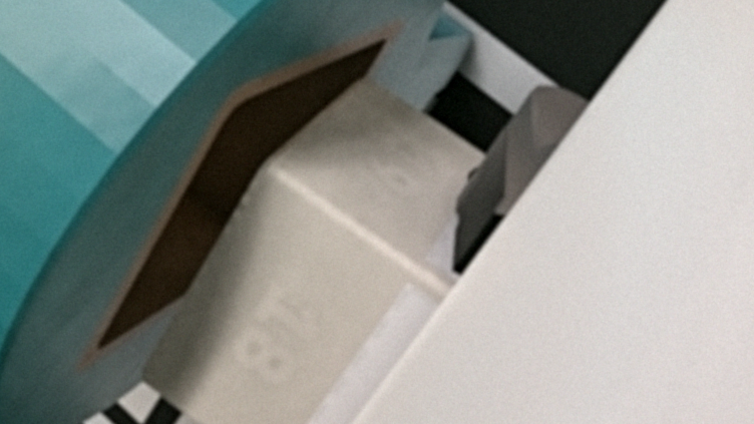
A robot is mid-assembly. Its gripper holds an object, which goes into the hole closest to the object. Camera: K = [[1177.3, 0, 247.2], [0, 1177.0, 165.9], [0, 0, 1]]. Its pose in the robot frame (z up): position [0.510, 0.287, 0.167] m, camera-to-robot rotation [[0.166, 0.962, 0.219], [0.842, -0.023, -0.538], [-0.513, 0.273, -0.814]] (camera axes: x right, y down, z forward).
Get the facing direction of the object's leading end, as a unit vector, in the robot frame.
[-0.65, -0.75, 0.14]
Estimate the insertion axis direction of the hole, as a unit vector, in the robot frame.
[-0.66, -0.75, 0.00]
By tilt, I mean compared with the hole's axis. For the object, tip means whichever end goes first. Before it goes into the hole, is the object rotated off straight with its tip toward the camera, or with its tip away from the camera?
It's rotated with its tip toward the camera.
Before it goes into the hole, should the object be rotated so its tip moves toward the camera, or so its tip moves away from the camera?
It should be rotated so its tip moves away from the camera.
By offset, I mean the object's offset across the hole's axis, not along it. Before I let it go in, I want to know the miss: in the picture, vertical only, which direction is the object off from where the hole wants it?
Down
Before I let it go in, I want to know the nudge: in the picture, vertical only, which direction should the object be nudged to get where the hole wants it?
Up
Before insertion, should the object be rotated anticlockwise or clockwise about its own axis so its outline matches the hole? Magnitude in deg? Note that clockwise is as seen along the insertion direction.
1° anticlockwise
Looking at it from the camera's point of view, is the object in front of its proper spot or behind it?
front
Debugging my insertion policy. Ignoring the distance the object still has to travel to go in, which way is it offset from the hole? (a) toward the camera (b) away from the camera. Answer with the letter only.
a
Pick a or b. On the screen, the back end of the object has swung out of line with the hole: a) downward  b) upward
b
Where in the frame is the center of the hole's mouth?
(247, 189)
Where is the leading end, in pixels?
(255, 219)
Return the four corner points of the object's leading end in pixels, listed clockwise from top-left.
(263, 160), (366, 71), (248, 261), (134, 380)
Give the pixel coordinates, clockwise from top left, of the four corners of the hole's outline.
(232, 104), (391, 34), (257, 247), (90, 356)
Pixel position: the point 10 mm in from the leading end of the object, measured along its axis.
(331, 273)
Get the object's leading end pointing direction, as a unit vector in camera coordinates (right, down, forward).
[-0.81, -0.57, 0.15]
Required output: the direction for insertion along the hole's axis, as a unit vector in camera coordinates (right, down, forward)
[-0.74, -0.62, 0.26]
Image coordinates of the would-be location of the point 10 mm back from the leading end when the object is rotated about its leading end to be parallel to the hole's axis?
(325, 279)
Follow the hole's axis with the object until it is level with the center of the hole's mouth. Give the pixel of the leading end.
(230, 198)
